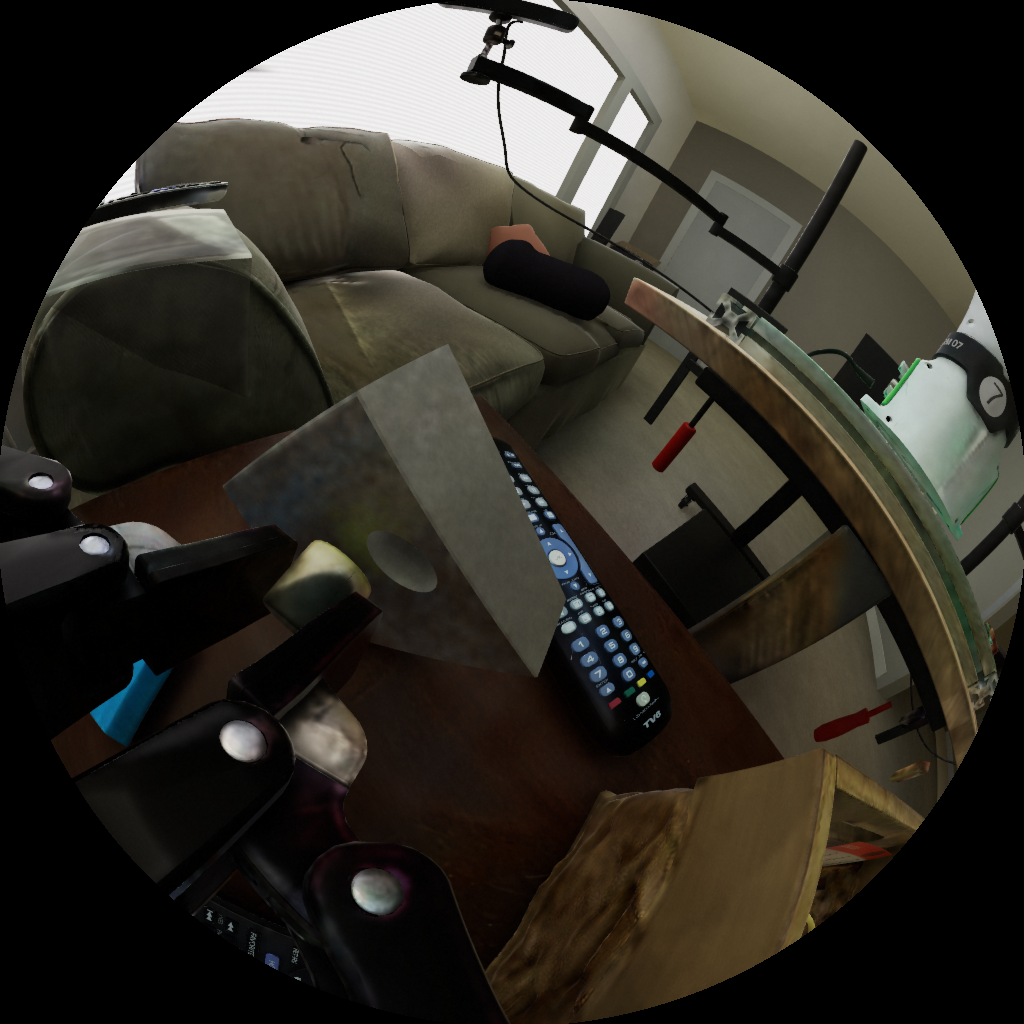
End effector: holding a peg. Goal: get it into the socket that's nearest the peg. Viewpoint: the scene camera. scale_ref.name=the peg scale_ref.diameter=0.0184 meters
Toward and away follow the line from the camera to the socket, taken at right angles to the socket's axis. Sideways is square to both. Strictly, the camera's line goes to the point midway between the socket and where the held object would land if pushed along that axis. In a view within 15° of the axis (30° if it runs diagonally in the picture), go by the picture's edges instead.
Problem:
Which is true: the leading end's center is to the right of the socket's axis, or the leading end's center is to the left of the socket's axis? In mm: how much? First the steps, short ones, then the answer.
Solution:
Leading end at [342, 566], socket at [400, 563]
Gap along the axis ≈ 6.6 mm
Pushed straight in, it lands at [359, 547]
Its miss has a component of 41.8 px to the left
Scale that way ≈ 4.22 px/mm
Offset = 41.8 / 4.22 = 9.9 mm
Final answer: 9.9 mm left
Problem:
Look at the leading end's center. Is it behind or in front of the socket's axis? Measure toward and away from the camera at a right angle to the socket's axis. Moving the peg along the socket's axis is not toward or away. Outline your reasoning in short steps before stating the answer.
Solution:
Leading end at [342, 566], socket at [400, 563]
Gap along the axis ≈ 6.6 mm
Pushed straight in, it lands at [359, 547]
Its miss has a component of 15.5 px away from the viewer
Scale that way ≈ 1.87 px/mm
Offset = 15.5 / 1.87 = 8.3 mm
Final answer: behind
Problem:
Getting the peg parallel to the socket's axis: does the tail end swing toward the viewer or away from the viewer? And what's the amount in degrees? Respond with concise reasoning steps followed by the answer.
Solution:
If it were straight, the peg would be seen about 69° from end-on
It's seen about 72° from end-on
Its tail end leans 72 - 69 = 3° away from the viewer, so its leading end points toward the viewer
Final answer: 3 deg toward
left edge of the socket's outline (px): [368, 535]
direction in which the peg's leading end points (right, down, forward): [0.39, -0.64, 0.66]
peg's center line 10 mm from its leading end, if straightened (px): [317, 596]
